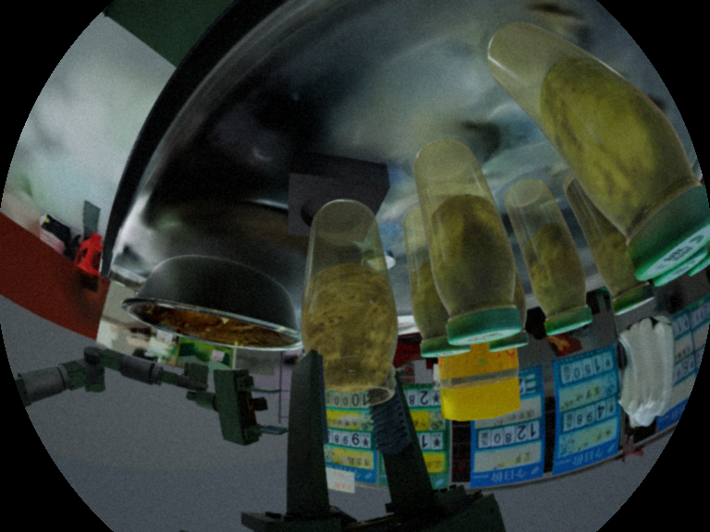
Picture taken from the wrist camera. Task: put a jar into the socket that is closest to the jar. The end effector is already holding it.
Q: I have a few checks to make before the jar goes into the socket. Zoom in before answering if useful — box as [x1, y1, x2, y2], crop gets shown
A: [150, 130, 480, 460]
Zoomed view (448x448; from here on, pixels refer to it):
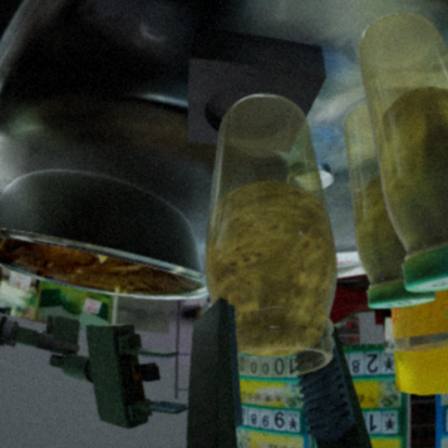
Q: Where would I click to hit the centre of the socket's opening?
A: (247, 115)
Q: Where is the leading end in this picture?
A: (264, 128)
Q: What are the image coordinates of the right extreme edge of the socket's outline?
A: (290, 117)
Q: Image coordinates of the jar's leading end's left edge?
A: (222, 127)
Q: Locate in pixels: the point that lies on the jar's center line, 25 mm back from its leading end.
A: (265, 150)
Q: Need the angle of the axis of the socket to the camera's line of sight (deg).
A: 52
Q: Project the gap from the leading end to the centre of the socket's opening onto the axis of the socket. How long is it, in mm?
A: 12.6 mm
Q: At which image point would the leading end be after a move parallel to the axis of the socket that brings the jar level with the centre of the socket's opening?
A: (264, 114)
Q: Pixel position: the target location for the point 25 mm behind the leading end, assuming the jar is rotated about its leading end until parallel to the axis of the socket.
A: (263, 158)
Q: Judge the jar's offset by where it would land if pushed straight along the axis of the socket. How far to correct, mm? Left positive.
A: 12.4 mm
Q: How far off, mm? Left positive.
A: -12.4 mm
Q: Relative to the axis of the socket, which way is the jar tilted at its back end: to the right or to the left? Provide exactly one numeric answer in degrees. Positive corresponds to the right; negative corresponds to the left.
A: +1
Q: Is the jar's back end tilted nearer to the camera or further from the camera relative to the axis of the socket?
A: nearer
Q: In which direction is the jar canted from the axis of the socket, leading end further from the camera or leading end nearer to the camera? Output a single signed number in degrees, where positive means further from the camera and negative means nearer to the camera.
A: +20
